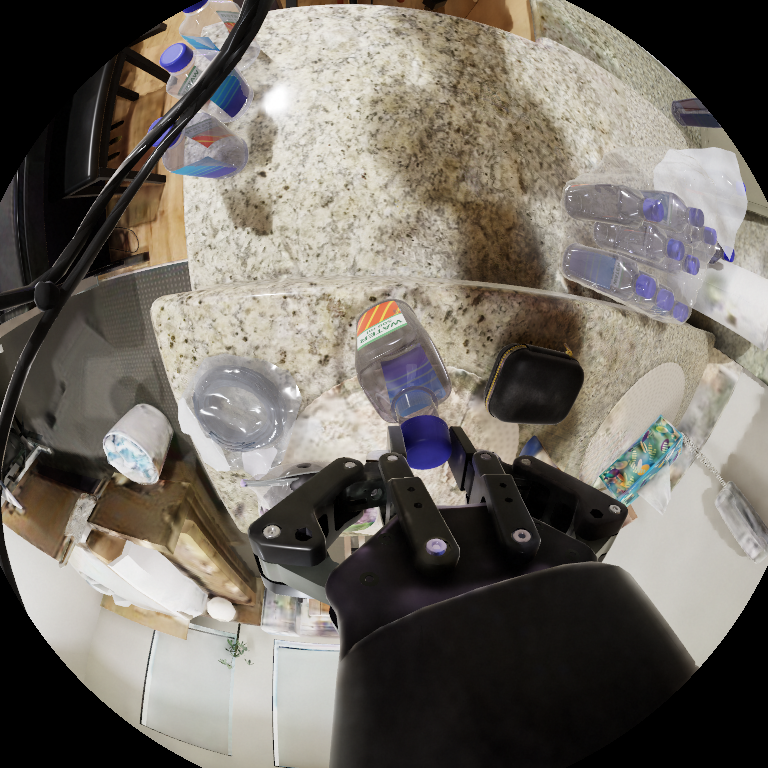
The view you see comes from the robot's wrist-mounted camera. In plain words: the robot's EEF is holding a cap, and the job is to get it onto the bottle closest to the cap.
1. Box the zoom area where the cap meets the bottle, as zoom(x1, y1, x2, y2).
zoom(370, 380, 470, 480)
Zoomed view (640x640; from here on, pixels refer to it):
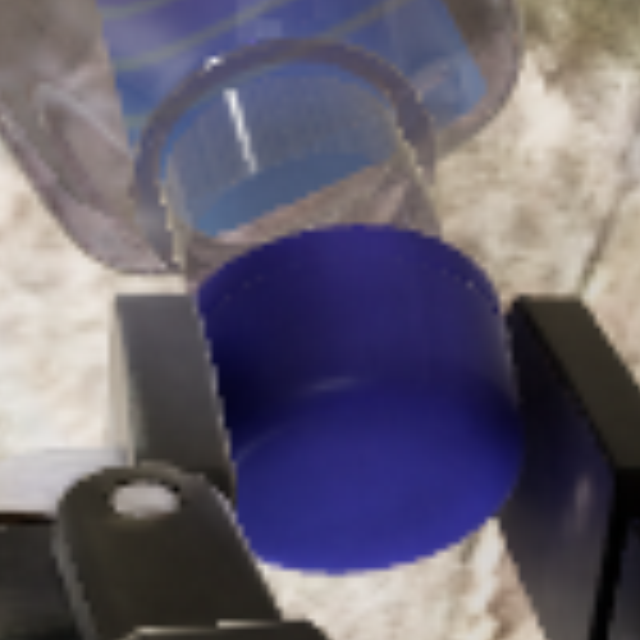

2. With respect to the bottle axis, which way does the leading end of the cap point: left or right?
Right

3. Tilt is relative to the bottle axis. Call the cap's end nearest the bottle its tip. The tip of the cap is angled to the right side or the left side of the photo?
It is angled to the right side.

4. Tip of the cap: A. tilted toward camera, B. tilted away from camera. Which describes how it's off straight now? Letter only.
A

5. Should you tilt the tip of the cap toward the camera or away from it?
away

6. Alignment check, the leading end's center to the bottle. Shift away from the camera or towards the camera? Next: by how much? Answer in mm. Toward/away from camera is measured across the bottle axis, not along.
2.9 mm towards
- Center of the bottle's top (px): (314, 263)
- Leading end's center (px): (338, 336)
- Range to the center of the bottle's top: 17.9 cm
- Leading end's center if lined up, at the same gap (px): (330, 314)
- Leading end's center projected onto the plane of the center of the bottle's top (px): (321, 285)
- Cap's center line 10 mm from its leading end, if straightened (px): (361, 409)
